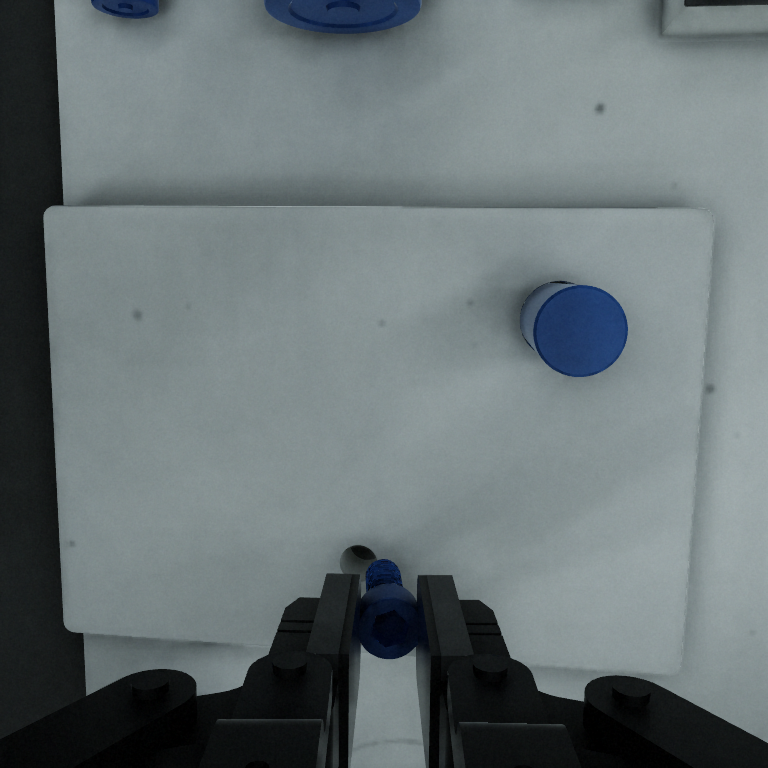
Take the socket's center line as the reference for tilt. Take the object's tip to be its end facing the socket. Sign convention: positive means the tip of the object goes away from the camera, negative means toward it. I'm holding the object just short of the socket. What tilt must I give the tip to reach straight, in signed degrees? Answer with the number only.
-3.8
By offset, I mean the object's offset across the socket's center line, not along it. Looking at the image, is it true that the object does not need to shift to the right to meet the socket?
Yes
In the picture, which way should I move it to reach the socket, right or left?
left
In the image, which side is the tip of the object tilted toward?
Left
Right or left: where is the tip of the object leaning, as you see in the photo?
left
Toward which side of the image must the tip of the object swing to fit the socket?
Right
